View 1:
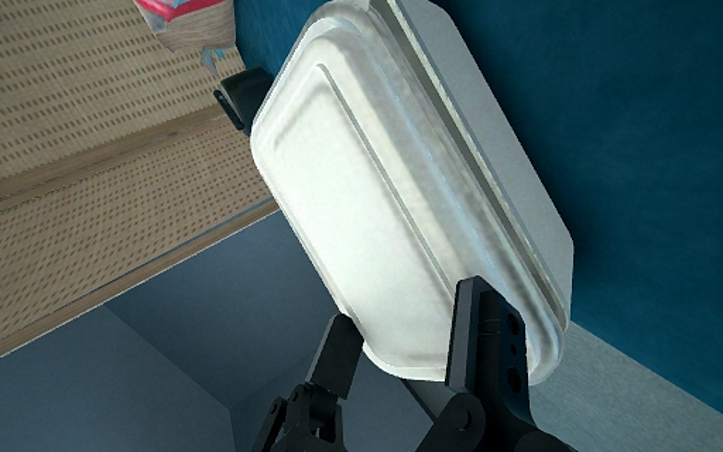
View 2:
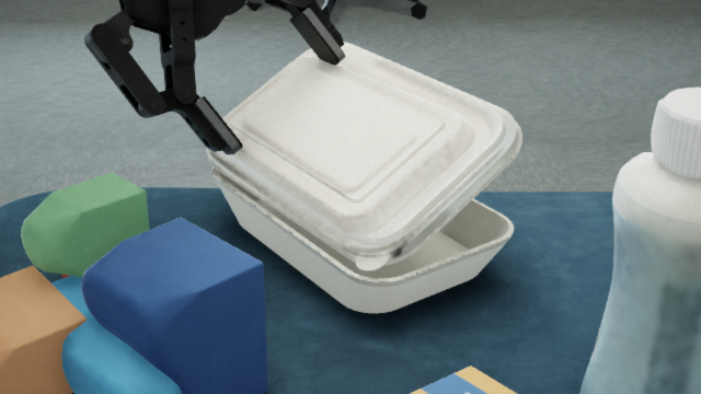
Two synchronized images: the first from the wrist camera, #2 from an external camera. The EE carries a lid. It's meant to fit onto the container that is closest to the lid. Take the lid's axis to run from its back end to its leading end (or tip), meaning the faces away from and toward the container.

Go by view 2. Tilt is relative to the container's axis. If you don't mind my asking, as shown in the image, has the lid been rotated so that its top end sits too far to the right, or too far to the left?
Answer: Its top end sits 20° too far to the left.
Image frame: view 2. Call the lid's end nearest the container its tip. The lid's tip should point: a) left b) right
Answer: a
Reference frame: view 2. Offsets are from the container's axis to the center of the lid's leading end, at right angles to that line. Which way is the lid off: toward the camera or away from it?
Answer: Away from the camera, 9.4 mm.
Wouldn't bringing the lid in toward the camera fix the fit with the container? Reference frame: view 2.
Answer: Yes
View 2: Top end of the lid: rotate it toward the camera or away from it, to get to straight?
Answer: Away
